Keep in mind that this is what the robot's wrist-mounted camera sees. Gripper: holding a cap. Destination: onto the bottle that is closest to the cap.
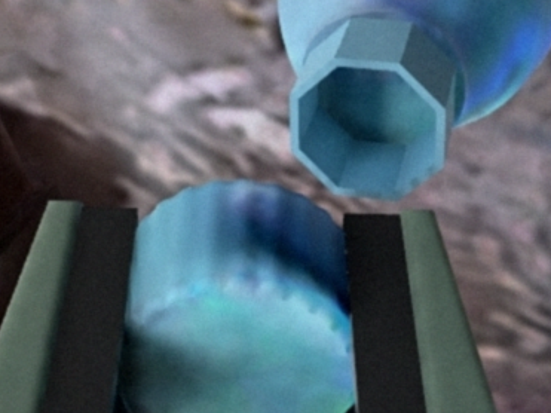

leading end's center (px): (240, 270)
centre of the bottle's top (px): (366, 130)
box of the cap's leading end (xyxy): [123, 176, 357, 356]
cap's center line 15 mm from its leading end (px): (237, 352)
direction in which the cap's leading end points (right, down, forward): [0.04, -0.48, 0.88]
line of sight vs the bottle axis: 30 deg
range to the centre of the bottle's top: 20.6 cm
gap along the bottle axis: 37.4 mm
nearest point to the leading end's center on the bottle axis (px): (321, 264)
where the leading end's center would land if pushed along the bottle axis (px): (297, 138)
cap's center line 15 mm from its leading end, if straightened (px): (210, 339)
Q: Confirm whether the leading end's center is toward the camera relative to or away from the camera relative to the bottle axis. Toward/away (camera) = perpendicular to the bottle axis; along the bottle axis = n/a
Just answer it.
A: away
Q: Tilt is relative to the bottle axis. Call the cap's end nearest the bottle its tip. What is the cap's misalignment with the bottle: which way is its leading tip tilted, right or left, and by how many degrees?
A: Left, 14 degrees
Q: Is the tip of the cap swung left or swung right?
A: It's swung left.
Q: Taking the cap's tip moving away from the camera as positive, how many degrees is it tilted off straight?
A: -2°
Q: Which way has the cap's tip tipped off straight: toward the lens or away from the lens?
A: Toward the lens, by 2°.
